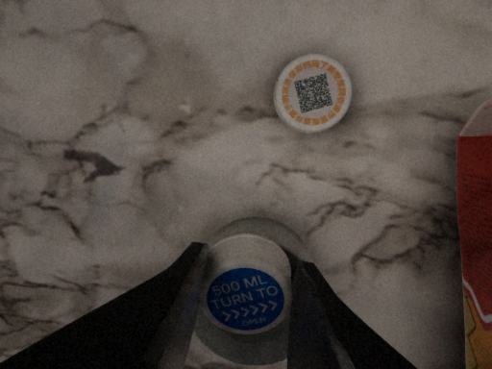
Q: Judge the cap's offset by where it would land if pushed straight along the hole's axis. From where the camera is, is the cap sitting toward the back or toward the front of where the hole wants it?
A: front

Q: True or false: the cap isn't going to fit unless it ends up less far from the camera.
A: False

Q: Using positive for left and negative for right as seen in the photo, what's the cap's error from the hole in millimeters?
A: +3.7 mm

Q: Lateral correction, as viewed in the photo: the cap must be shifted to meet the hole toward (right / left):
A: Right

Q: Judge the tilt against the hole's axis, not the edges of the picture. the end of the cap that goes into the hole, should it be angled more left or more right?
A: right

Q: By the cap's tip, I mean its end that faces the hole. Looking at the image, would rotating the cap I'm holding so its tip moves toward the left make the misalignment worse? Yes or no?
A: Yes

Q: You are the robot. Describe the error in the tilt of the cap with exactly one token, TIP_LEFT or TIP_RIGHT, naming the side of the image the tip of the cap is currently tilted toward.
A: TIP_LEFT

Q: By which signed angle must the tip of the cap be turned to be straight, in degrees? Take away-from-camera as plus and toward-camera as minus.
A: +11°

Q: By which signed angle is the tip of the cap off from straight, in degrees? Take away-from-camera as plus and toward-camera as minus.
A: -11°
